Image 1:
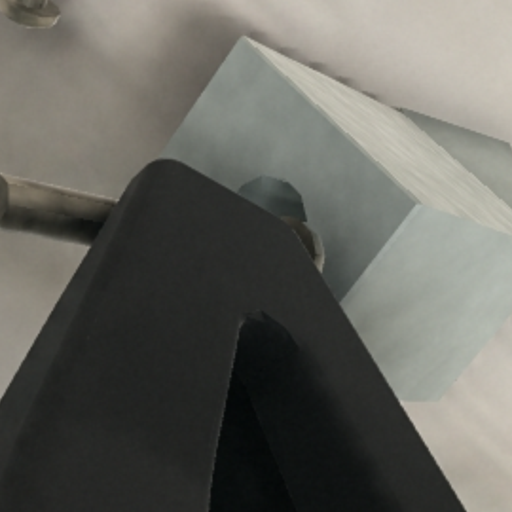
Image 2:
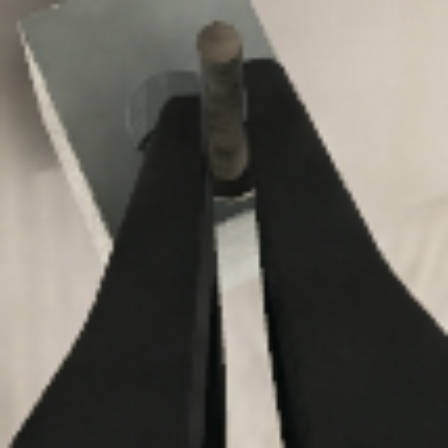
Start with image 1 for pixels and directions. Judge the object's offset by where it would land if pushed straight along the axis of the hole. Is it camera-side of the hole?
Yes.
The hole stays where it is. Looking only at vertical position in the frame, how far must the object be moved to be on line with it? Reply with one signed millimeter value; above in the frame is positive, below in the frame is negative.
+2 mm
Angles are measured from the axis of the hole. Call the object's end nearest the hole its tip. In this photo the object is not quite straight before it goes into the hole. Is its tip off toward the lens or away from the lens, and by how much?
Toward the lens, 4°
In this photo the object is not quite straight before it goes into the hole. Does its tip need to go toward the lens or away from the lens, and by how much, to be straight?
Away from the lens, 4°
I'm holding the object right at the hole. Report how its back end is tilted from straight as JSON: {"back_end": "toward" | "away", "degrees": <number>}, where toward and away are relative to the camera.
{"back_end": "away", "degrees": 4}
